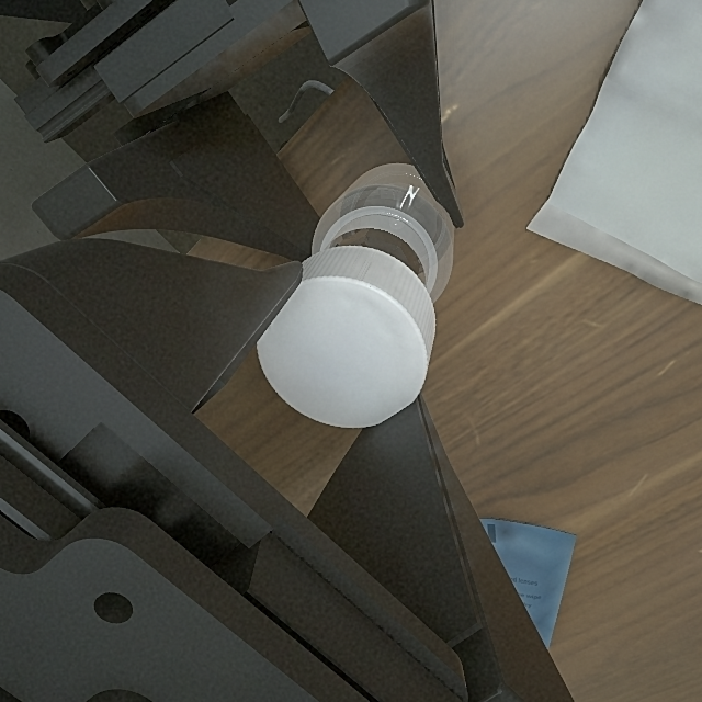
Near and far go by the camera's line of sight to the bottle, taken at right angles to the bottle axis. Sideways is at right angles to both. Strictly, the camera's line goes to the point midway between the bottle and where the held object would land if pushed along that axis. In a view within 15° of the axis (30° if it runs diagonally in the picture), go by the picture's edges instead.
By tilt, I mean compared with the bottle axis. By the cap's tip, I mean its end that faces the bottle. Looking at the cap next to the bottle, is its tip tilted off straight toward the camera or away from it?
Its tip is tilted off toward the camera.
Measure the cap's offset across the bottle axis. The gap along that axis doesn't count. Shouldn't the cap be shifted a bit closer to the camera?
No
